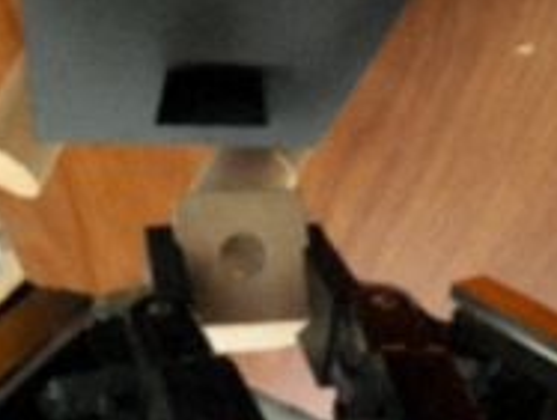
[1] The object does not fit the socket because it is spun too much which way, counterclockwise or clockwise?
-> counterclockwise

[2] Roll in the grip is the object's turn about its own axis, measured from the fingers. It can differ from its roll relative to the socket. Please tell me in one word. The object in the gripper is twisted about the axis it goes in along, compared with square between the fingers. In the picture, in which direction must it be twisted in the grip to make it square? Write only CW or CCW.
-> CW
